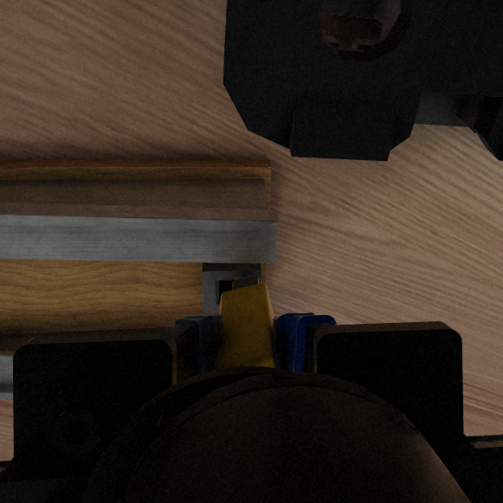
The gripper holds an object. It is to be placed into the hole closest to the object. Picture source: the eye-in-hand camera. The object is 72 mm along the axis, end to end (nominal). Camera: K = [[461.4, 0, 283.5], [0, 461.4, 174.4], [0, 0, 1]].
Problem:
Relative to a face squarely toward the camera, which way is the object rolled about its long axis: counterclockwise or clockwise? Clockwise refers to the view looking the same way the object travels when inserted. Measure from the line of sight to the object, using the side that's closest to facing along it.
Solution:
Counterclockwise
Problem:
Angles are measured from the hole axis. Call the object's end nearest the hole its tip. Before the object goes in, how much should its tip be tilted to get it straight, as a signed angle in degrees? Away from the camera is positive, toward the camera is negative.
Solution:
-18.2°
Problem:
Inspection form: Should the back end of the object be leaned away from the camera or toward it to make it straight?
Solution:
The back end should be leaned 18.2° away from the camera.
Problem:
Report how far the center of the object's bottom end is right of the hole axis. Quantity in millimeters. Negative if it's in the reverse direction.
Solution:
+7.5
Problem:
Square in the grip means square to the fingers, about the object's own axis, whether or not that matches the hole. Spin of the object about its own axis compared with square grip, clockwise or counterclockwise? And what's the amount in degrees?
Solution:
Counterclockwise, 12.2 deg
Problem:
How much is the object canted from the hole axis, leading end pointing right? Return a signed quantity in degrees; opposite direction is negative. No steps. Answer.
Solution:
+1.1
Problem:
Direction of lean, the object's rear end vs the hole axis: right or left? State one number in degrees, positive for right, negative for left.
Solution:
-1.1
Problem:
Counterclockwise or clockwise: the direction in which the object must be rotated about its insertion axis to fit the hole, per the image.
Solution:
clockwise
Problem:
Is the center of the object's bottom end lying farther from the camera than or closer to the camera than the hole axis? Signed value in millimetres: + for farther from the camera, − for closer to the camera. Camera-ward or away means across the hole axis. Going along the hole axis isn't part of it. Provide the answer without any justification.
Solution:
-7.4
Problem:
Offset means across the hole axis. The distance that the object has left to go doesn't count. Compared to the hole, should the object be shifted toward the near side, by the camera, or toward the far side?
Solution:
Toward the far side, 7.4 mm.
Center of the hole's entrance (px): (232, 292)
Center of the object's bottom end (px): (247, 286)
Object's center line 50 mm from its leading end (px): (249, 349)
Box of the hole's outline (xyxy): [216, 280, 247, 303]
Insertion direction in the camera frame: [-0.11, -0.52, 0.84]
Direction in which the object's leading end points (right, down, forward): [-0.09, -0.23, 0.97]
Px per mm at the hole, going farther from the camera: 1.5
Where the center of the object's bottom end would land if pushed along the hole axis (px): (247, 280)
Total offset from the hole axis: 10.5 mm
